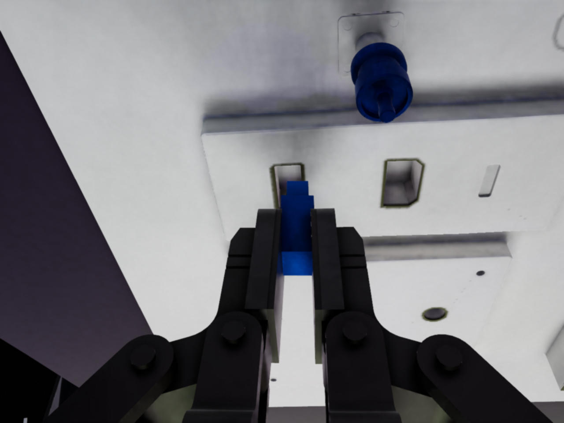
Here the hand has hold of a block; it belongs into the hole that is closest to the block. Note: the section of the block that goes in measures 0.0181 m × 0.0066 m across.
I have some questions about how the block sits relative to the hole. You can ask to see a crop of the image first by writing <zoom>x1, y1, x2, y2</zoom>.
<zoom>190, 120, 400, 330</zoom>
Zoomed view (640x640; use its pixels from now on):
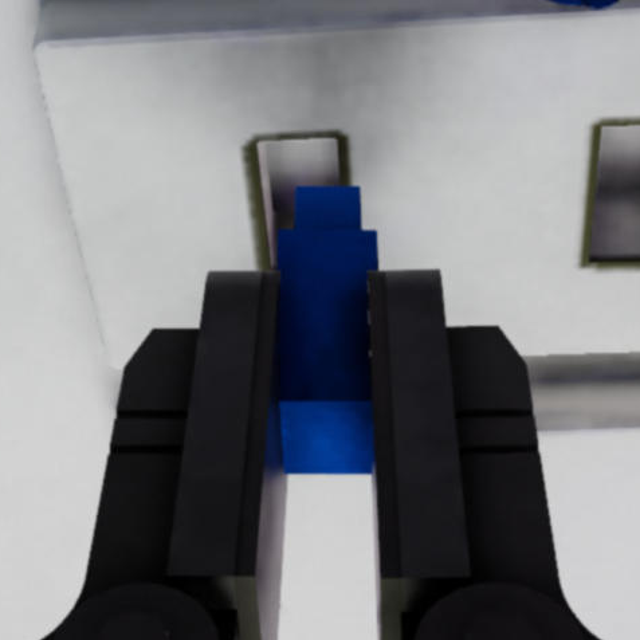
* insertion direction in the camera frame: [0.01, -0.72, 0.69]

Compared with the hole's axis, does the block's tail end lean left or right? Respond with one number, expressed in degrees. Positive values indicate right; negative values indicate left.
-1

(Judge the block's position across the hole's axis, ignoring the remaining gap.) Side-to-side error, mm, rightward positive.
3 mm
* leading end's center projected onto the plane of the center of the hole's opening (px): x=330, y=190
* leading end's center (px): x=331, y=254

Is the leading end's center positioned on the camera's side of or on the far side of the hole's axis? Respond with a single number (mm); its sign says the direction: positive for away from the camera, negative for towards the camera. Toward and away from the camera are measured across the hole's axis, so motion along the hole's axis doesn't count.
-3

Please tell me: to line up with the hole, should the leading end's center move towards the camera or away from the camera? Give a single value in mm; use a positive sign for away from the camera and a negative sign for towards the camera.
3
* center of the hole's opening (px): x=302, y=210

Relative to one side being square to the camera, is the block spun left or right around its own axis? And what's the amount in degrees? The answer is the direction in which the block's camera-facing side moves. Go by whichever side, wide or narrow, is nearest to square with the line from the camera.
left, 2 deg
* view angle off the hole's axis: 43 deg
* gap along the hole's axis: 10 mm
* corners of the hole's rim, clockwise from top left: x=255, y=142, x=337, y=138, x=346, y=273, x=271, y=277

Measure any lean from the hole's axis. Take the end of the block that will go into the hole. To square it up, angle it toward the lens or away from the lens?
Toward the lens
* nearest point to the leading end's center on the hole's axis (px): x=302, y=274
